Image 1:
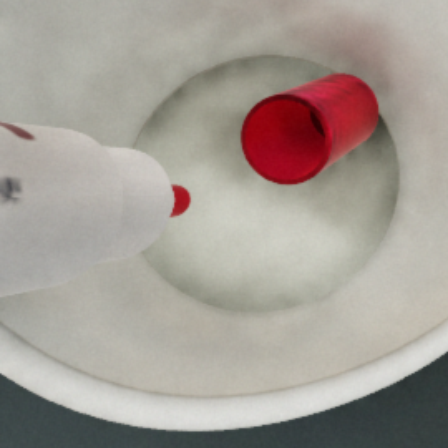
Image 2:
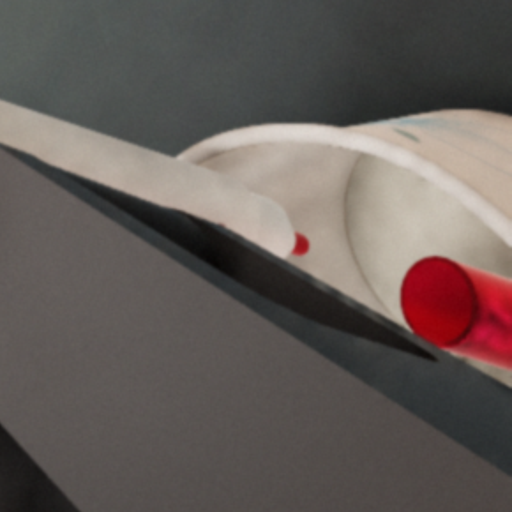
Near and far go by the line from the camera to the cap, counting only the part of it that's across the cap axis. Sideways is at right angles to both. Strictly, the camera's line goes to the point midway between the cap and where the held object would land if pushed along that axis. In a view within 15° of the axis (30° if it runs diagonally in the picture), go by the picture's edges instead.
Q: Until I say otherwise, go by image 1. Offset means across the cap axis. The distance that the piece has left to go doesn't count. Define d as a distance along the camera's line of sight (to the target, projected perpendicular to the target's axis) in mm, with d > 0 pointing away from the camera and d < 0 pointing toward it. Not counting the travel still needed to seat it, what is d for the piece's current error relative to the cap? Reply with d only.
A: 2.5

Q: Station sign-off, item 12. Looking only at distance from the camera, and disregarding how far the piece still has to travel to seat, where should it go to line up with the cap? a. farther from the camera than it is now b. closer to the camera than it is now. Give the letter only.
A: b

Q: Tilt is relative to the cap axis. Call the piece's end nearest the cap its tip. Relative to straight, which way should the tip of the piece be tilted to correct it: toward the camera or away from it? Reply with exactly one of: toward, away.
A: toward

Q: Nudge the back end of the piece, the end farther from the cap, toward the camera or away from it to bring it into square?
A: Away from it

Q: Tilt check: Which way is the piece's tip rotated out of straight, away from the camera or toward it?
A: The tip is rotated 8.5° away from the camera.

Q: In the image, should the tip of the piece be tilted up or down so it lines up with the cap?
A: up

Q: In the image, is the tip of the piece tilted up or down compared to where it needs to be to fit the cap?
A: down
